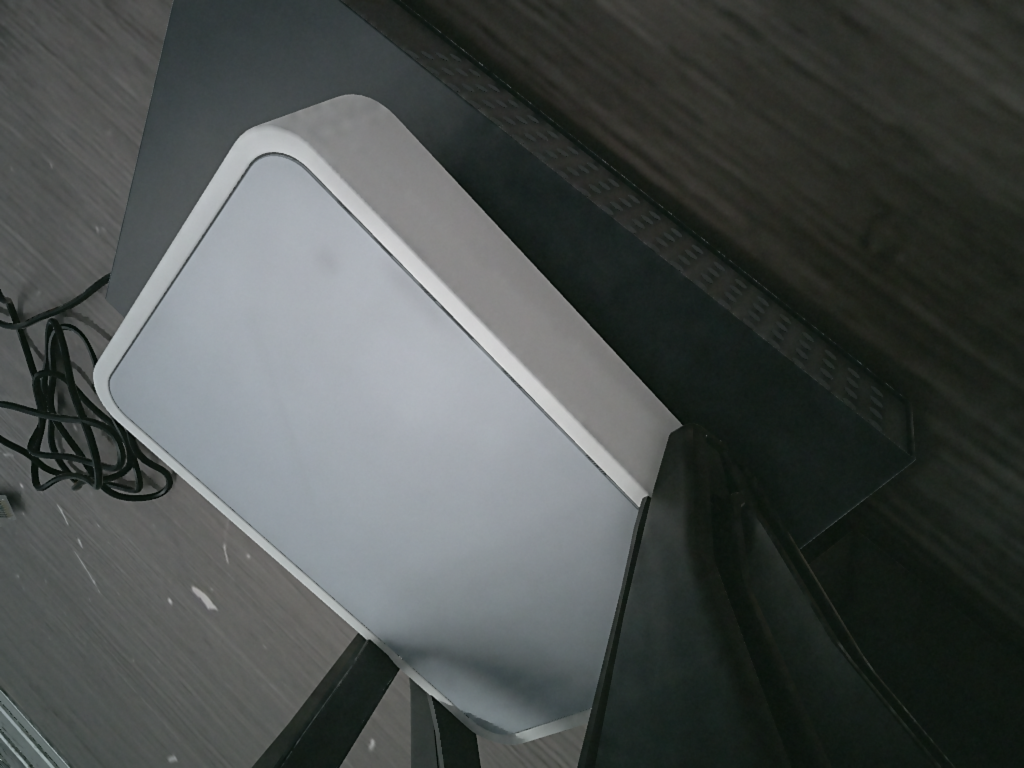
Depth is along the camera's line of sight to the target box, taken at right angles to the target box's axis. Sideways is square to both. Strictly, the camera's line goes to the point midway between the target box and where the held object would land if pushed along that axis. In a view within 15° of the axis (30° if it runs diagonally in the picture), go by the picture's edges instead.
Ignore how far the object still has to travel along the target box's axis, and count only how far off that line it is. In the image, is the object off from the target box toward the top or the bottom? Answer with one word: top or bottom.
bottom

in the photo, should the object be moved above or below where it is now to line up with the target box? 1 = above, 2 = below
1

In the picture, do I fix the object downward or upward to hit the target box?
Fix it upward in the picture.

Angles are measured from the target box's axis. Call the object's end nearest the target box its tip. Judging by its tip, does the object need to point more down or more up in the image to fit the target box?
down

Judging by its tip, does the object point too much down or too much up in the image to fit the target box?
up

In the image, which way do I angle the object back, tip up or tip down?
Tip down

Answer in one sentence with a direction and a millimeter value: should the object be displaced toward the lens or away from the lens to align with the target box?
It should be displaced 12.9 mm away from the lens.

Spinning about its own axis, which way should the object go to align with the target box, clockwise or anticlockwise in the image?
It should go anticlockwise.

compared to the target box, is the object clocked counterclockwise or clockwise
clockwise

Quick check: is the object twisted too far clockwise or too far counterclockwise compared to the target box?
clockwise
